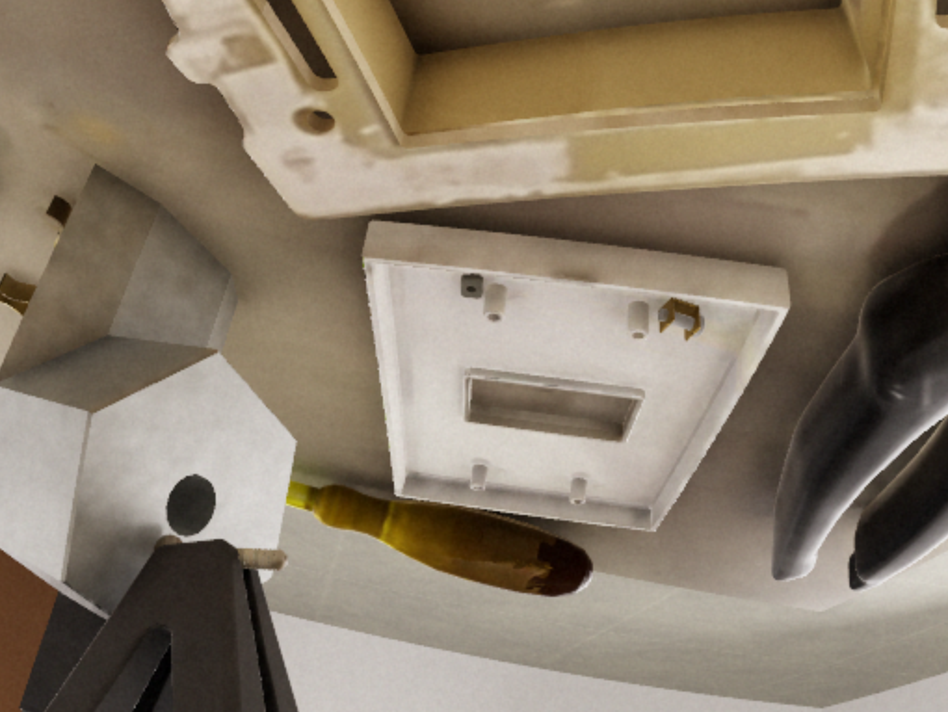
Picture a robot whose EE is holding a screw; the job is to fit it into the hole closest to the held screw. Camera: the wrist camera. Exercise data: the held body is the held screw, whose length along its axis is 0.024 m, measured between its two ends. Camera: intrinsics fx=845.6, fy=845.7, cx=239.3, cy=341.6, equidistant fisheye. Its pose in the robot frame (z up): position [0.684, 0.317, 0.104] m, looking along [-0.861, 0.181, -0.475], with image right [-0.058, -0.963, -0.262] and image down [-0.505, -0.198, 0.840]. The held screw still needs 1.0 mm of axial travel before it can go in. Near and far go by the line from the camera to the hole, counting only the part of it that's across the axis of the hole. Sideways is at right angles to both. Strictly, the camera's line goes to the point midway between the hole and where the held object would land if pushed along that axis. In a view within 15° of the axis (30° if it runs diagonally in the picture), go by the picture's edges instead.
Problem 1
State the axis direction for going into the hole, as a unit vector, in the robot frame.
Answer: [-0.56, 0.79, -0.24]
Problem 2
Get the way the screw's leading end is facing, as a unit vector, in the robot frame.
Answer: [-0.55, 0.83, 0.01]
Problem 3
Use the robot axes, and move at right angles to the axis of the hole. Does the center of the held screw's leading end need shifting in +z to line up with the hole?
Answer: no
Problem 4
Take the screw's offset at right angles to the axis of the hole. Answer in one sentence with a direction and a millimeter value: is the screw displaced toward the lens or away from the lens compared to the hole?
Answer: It is displaced 2.7 mm toward the lens.
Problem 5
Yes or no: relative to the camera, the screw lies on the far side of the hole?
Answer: No
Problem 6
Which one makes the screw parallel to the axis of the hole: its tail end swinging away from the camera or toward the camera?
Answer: toward
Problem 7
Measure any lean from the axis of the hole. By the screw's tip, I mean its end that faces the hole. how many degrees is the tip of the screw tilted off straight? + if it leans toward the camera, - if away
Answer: +3°
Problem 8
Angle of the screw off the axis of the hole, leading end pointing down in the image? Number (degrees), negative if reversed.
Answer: 14
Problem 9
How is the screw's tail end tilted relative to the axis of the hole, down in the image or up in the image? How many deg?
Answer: 14 degrees up
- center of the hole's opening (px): x=191, y=505
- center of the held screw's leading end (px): x=163, y=553
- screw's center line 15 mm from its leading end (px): x=234, y=557
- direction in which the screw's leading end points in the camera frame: [-0.77, 0.12, 0.62]
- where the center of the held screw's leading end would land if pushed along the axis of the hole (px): x=160, y=551
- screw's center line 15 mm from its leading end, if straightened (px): x=224, y=579
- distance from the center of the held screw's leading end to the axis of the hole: 9.4 mm
